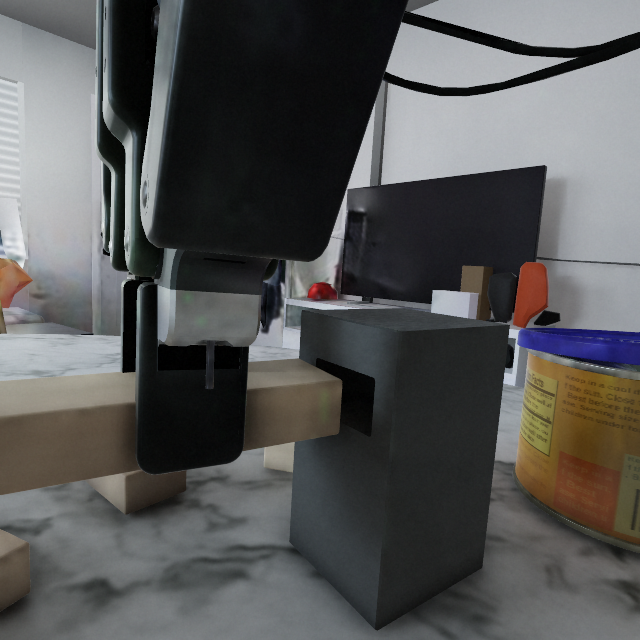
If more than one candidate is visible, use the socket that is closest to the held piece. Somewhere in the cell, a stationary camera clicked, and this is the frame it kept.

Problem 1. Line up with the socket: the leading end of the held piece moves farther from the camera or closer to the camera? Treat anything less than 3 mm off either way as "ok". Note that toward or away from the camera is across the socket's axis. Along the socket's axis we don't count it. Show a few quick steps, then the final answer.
Leading end at (318, 393), socket at (341, 394)
Gap along the axis ≈ 4.1 mm
Pushed straight in, it lands at (330, 391)
Its miss has a component of 10.9 px farther from the camera
Scale that way ≈ 2.14 px/mm
Offset = 10.9 / 2.14 = 5.1 mm
Final answer: Closer

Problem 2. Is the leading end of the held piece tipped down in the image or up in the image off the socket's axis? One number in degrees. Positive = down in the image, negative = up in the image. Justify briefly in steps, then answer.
Leading end at (318, 393)
50 mm back along its center line: (123, 417)
If it were straight, that would be at (127, 422)
The difference has a component of 6.1 px up in the image
At about 4.66 px/mm, that's 6.1 / 4.66 = 1.3 mm
Its tail end leans asin(1.3 / 50) = 1° that way, so its leading end points down in the image
Final answer: +1

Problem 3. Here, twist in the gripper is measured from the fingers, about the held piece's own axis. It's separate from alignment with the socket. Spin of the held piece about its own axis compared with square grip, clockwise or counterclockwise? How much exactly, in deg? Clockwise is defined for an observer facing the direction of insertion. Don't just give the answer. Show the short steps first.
Across its leading end, its midline runs from (316, 418) to (319, 367)
Square in the fingers, that would run from (317, 418) to (319, 367)
So it's rolled about 1° clockwise
Final answer: Clockwise, 1 degree

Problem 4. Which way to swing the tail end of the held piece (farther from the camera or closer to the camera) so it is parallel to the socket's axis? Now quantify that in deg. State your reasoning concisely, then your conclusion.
If it were straight, the held piece would be seen about 55° from end-on
It's seen about 61° from end-on
Its tail end leans 61 - 55 = 6° farther from the camera, so its leading end points closer to the camera
Final answer: Closer, 6 degrees

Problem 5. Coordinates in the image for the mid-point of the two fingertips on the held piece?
(177, 439)

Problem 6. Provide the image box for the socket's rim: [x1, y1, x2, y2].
[313, 357, 375, 437]

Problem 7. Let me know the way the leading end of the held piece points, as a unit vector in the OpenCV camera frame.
[0.87, -0.02, 0.50]

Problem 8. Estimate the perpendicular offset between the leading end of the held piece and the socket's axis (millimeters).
5.3 mm
